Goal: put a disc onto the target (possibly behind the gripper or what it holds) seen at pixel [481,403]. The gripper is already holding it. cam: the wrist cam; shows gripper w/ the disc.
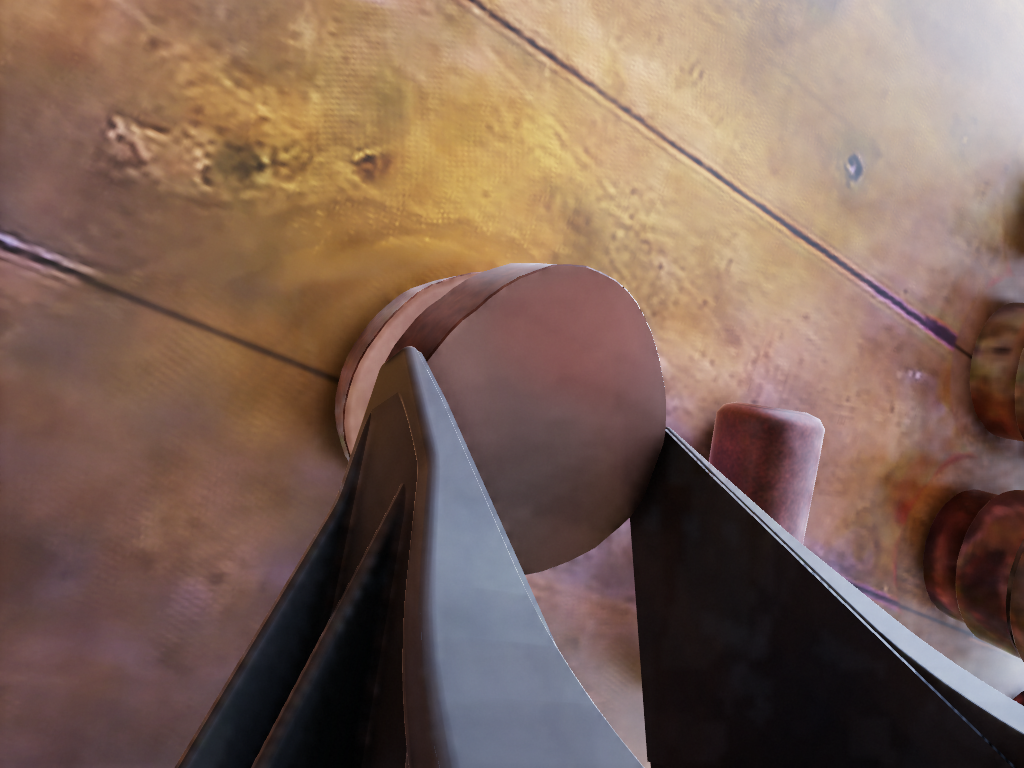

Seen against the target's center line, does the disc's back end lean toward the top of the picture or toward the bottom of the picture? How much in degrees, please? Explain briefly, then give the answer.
Leading end at [505, 407]
10 mm back along its center line: [525, 419]
If it were straight, that would be at [523, 413]
The difference has a component of 4.7 px toward the bottom of the picture
At about 4.64 px/mm, that's 4.7 / 4.64 = 1.0 mm
Its back end leans asin(1.0 / 10) = 6° that way, so its leading end points toward the top of the picture
So: 6° down
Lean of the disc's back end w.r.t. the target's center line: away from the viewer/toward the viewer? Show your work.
If it were straight, the disc would be seen about 24° from end-on
It's seen about 31° from end-on
Its back end leans 31 - 24 = 7° away from the viewer, so its leading end points toward the viewer
So: away
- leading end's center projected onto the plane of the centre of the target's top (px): [483, 400]
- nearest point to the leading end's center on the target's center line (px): [503, 411]
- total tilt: 9°
